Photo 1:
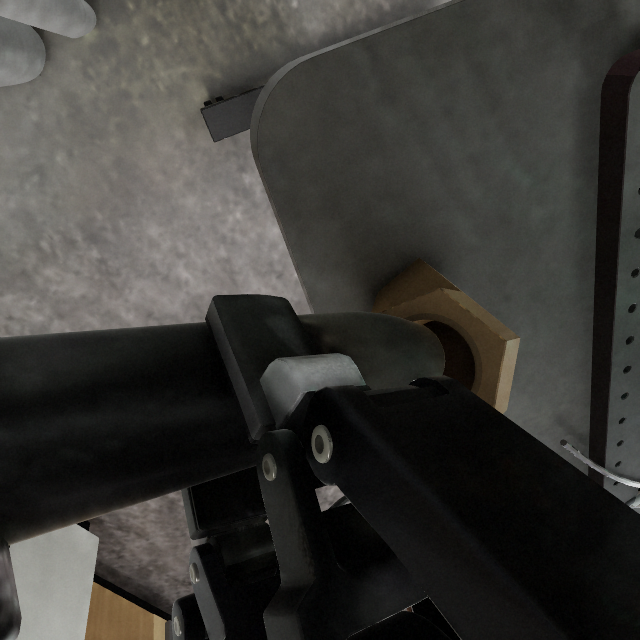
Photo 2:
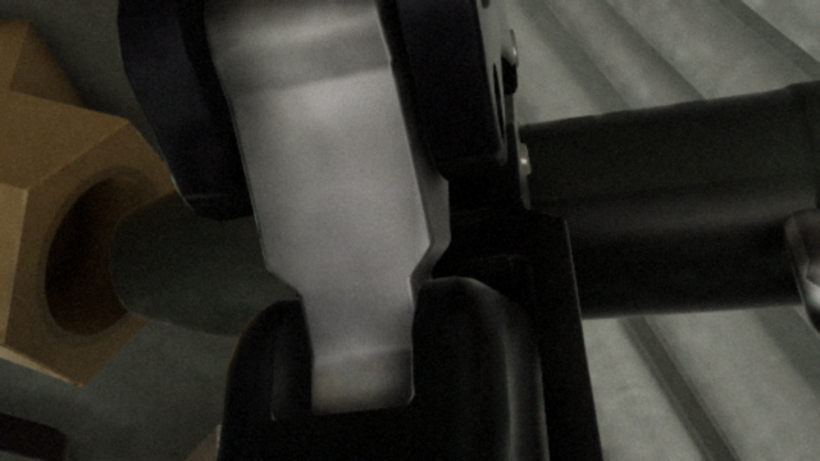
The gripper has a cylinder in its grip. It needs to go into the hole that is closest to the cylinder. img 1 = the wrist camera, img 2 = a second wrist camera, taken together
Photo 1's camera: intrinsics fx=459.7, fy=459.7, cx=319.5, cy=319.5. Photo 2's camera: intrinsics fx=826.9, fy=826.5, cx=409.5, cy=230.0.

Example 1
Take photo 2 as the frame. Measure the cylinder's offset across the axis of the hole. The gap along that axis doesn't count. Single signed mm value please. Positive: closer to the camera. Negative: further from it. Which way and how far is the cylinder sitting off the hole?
-4
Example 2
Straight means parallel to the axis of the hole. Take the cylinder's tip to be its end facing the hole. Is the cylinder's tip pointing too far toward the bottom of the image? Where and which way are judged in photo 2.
Yes
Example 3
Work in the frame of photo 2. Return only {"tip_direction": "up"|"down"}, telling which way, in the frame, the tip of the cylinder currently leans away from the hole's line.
{"tip_direction": "down"}
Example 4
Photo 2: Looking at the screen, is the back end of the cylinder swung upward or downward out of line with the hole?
upward
